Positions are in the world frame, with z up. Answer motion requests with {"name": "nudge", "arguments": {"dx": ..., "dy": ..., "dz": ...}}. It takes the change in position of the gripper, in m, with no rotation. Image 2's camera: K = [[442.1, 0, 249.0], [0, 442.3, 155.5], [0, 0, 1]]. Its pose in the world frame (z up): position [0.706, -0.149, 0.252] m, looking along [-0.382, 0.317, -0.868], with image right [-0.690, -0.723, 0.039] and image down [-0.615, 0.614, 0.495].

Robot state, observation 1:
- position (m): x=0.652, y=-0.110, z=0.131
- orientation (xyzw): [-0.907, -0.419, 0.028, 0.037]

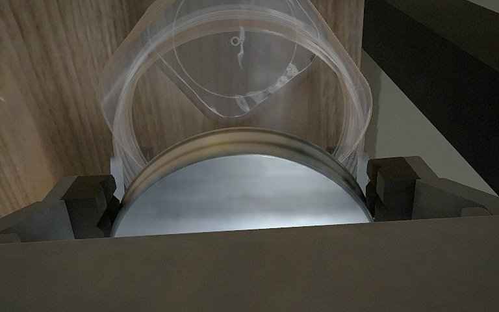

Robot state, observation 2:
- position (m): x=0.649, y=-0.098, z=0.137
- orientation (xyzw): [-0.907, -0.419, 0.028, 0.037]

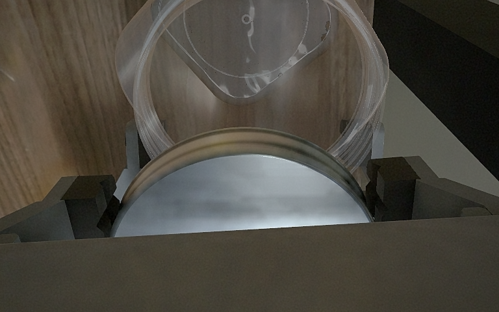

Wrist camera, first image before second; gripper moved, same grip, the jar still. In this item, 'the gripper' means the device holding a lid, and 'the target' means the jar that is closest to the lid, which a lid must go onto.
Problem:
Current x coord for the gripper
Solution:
0.649
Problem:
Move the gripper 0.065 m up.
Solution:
{"name": "nudge", "arguments": {"dx": 0.000, "dy": 0.000, "dz": 0.065}}
